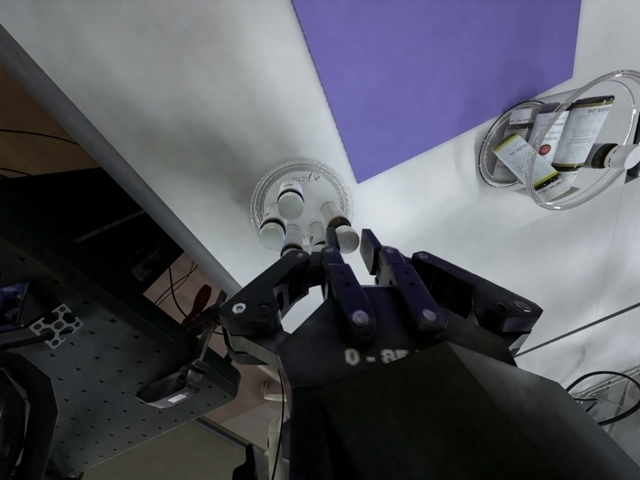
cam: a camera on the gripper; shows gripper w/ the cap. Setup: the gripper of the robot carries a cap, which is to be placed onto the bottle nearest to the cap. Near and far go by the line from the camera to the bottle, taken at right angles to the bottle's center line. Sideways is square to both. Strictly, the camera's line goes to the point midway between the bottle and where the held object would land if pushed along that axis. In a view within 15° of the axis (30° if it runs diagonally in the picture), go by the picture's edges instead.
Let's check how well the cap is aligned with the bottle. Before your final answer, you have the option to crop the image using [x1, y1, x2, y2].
[300, 180, 400, 280]
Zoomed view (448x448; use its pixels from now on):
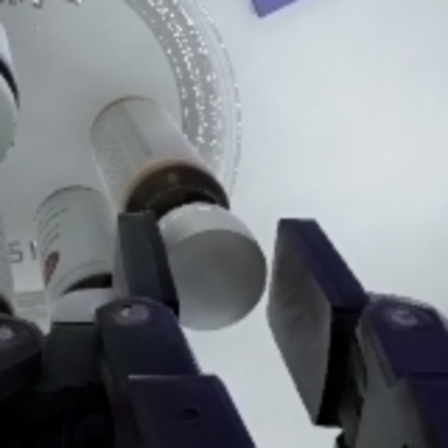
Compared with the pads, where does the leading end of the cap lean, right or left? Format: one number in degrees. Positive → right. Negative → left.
-5
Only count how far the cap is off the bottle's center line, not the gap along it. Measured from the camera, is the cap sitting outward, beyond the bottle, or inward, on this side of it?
Inward
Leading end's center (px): (195, 251)
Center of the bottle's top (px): (186, 235)
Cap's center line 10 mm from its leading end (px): (207, 273)
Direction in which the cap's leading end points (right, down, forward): [-0.12, -0.43, 0.90]
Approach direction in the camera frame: [-0.13, -0.43, 0.90]
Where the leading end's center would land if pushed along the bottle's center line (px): (181, 227)
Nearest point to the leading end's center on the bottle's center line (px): (200, 260)
